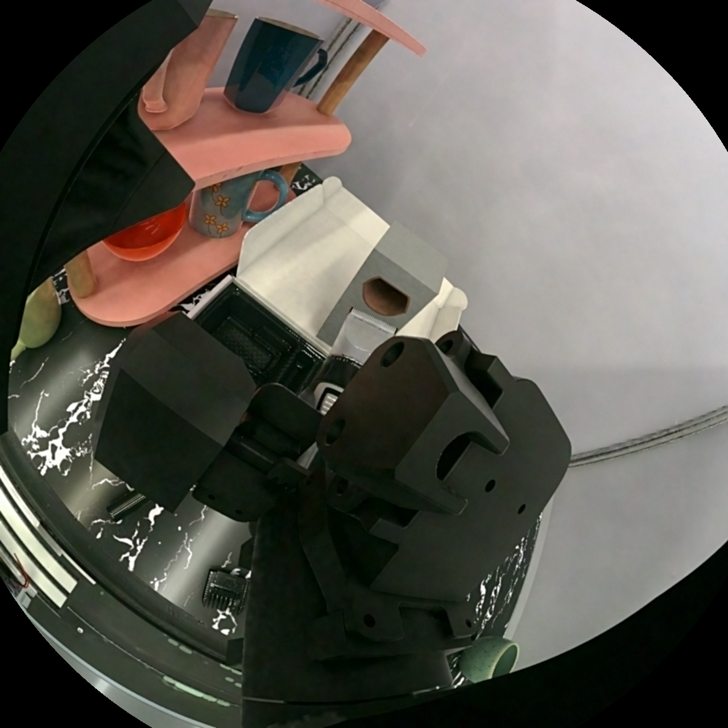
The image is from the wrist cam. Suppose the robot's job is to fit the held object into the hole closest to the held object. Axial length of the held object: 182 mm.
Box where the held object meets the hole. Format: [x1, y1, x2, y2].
[220, 240, 500, 520]
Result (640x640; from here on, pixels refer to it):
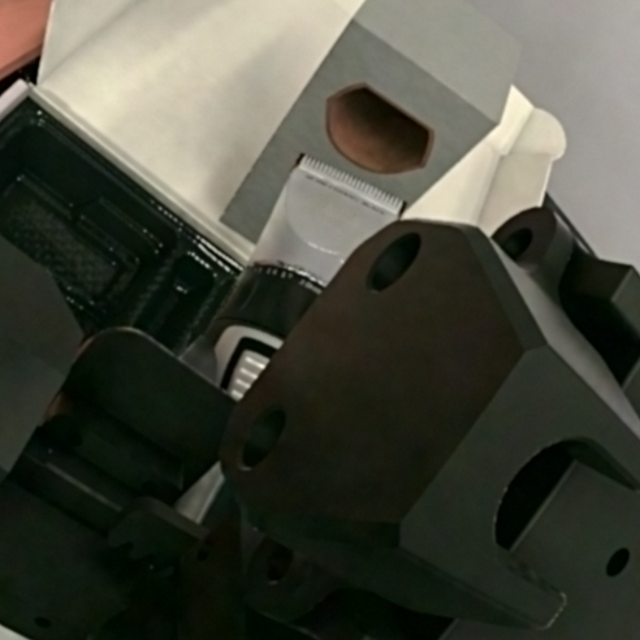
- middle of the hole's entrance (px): [376, 132]
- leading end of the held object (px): [354, 176]
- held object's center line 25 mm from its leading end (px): [329, 226]
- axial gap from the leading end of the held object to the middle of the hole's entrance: 32 mm
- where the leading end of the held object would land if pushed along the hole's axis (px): [381, 124]
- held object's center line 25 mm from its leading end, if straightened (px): [330, 223]
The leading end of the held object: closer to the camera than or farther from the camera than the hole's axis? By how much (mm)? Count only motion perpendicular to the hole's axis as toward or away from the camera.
5 mm closer
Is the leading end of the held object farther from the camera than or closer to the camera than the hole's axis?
closer
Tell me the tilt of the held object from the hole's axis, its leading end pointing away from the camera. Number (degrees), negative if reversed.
-3.3
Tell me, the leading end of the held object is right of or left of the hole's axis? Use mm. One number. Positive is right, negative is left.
0
